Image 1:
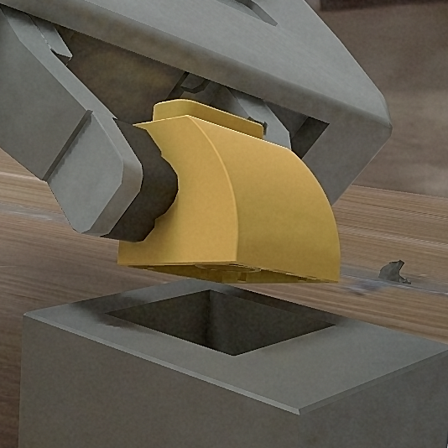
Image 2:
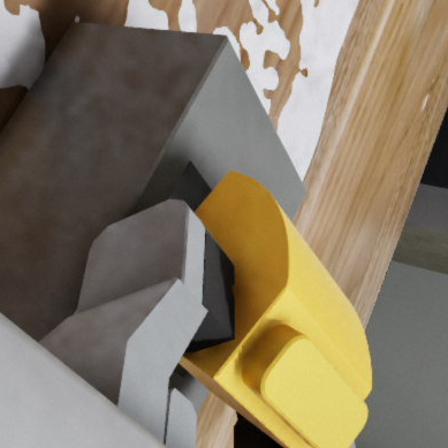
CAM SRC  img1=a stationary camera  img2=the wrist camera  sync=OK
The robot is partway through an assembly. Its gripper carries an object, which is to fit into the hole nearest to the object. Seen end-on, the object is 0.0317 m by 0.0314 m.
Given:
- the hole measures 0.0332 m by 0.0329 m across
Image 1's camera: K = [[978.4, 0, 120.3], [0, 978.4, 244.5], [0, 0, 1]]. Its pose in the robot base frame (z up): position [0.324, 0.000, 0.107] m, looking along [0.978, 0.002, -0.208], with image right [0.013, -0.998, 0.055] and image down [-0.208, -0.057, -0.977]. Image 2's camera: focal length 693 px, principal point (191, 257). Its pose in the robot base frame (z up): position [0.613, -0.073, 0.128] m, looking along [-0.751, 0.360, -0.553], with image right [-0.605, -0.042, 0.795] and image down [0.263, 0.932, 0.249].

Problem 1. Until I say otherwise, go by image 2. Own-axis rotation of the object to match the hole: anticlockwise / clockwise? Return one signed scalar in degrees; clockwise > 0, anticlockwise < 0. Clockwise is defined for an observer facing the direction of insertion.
-4

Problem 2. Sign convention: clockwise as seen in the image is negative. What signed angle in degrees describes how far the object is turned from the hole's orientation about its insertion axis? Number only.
-4

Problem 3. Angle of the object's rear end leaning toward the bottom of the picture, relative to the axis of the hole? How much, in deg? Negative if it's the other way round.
7

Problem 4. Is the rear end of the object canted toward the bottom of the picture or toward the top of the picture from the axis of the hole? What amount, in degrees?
down, 7 degrees

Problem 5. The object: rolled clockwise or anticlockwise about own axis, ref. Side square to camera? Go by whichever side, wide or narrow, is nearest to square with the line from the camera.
clockwise

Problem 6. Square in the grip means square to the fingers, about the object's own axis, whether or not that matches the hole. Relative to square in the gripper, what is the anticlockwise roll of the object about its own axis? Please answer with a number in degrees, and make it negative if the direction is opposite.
1

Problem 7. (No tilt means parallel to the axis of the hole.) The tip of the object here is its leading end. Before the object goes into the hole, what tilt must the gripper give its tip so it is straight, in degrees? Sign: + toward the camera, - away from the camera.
+17°

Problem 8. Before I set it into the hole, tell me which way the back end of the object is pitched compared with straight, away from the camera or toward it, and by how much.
Toward the camera by 17°
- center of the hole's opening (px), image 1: (220, 319)
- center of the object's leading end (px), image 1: (227, 274)
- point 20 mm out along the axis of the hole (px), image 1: (228, 220)
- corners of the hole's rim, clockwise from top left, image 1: (103, 313), (209, 289), (336, 324), (233, 356)
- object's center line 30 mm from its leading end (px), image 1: (238, 127)
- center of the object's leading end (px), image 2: (219, 286)
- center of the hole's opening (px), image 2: (186, 276)
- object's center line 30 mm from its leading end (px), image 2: (335, 350)
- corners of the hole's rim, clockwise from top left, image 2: (189, 159), (251, 244), (183, 378), (103, 316)
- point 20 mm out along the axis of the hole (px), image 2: (274, 305)
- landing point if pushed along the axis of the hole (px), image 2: (182, 274)
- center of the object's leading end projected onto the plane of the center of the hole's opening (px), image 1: (224, 317)
